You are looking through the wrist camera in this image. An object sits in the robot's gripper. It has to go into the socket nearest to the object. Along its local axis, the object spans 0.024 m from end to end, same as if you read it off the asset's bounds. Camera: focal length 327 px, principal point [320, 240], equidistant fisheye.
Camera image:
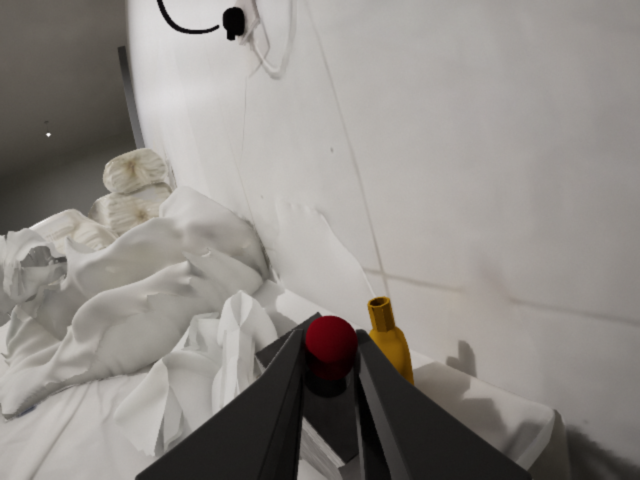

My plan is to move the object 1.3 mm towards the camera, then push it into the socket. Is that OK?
No. Swing the object's rear end 4° left and 8° away from the camera, pivoting on its leading end. Then make that move, and slide it straight in.
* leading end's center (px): [329, 356]
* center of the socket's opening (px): [325, 375]
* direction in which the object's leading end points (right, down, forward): [-0.08, 0.55, 0.83]
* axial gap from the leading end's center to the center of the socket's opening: 18.0 mm
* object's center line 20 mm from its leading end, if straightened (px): [333, 332]
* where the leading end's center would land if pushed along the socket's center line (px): [326, 372]
